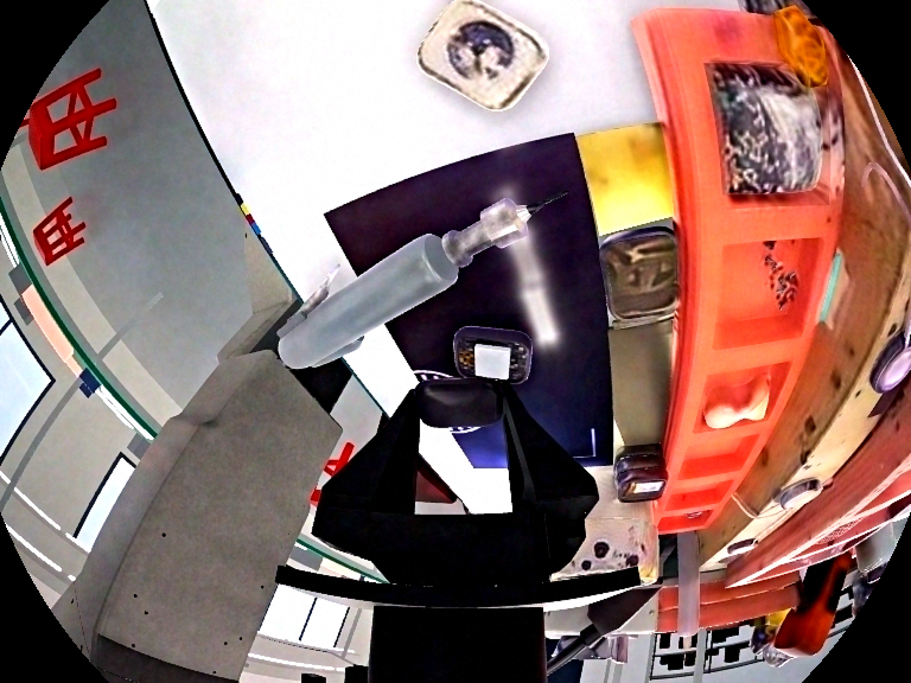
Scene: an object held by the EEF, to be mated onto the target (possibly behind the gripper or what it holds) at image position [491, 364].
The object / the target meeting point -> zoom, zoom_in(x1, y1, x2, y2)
zoom_in(350, 250, 550, 450)
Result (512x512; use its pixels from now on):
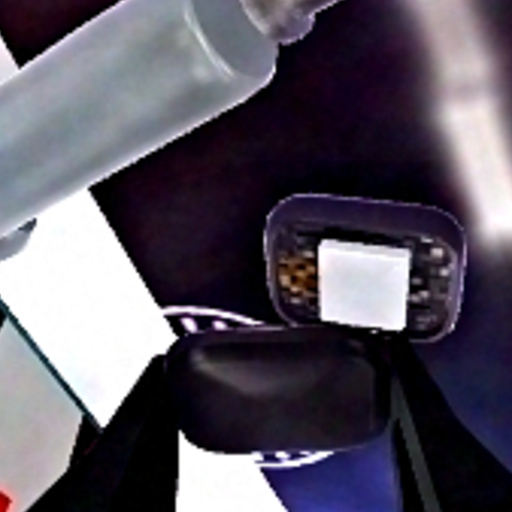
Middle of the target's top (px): (362, 292)
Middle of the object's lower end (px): (280, 388)
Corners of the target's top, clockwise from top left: (316, 247), (410, 258), (404, 334), (318, 322)
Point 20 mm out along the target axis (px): (346, 360)
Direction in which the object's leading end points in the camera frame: [0.01, -0.65, 0.76]
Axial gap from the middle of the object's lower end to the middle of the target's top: 35.4 mm
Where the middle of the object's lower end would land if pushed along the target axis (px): (318, 262)
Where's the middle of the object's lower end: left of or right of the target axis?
Left
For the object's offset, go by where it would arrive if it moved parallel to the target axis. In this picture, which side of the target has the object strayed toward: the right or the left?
It has strayed toward the left.
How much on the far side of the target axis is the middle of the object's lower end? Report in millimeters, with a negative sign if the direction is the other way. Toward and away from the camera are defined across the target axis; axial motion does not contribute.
-5.6
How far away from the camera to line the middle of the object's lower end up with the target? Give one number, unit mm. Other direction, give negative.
+5.6
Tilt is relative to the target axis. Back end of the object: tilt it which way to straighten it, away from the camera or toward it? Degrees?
Away from the camera, 3.8°
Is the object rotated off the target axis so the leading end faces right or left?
Left
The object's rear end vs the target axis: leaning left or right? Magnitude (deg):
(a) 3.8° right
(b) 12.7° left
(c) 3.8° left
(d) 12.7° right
d
